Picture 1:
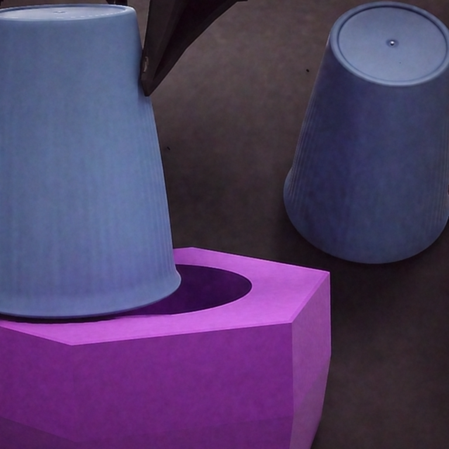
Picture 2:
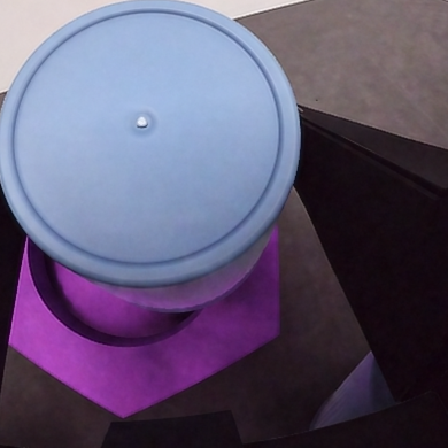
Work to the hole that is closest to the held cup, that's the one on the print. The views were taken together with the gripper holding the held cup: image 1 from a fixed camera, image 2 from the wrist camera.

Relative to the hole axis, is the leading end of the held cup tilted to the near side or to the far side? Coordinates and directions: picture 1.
far side
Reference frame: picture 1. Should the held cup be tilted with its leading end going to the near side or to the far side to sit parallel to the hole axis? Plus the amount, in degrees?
near side, 3°
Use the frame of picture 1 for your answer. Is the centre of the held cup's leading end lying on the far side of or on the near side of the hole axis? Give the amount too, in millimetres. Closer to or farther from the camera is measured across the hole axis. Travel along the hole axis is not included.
near side, 6.7 mm
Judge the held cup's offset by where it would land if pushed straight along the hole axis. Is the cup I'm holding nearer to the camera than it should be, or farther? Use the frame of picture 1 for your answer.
It's nearer than it should be.
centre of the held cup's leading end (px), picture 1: (74, 286)
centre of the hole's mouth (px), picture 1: (140, 288)
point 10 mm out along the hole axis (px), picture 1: (139, 264)
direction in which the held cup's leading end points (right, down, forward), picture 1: [0.02, 0.97, 0.24]
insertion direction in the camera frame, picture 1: [0.03, 0.98, 0.19]
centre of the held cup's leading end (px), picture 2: (172, 215)
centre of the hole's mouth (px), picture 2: (121, 249)
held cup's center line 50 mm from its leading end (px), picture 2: (163, 192)
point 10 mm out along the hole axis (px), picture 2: (117, 248)
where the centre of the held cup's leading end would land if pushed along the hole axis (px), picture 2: (172, 216)
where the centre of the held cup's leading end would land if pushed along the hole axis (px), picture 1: (74, 295)
